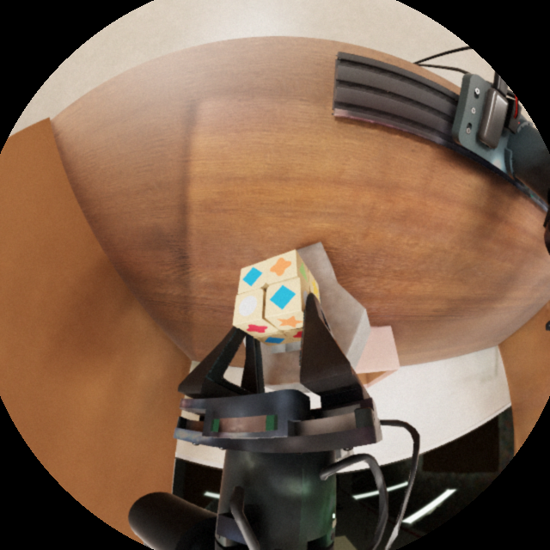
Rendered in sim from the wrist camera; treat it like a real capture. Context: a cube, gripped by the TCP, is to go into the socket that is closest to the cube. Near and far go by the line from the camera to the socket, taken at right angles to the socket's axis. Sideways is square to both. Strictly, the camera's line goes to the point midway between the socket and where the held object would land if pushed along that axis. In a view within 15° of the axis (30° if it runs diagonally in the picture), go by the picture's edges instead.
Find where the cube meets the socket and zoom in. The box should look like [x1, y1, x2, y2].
[260, 280, 380, 400]
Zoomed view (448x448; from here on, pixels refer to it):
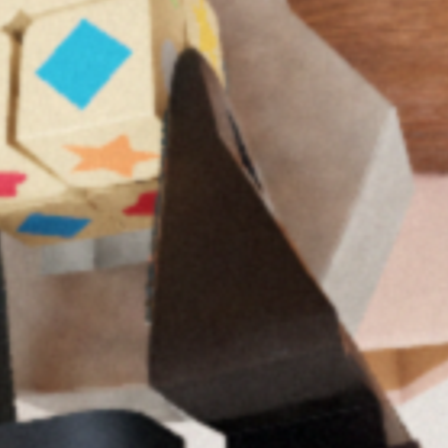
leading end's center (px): [126, 131]
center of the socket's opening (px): [135, 167]
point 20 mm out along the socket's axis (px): [101, 130]
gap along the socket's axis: 19.9 mm
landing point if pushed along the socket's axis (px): [158, 168]
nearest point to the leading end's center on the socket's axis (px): [101, 130]
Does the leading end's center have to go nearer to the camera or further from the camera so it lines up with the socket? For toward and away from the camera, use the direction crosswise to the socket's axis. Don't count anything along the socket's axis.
further
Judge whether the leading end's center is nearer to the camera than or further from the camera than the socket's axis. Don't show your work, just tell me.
nearer
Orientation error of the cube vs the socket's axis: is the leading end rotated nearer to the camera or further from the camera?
further
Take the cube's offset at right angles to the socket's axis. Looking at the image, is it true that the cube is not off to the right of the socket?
No
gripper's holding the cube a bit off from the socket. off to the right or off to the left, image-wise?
to the right
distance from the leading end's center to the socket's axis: 6.6 mm
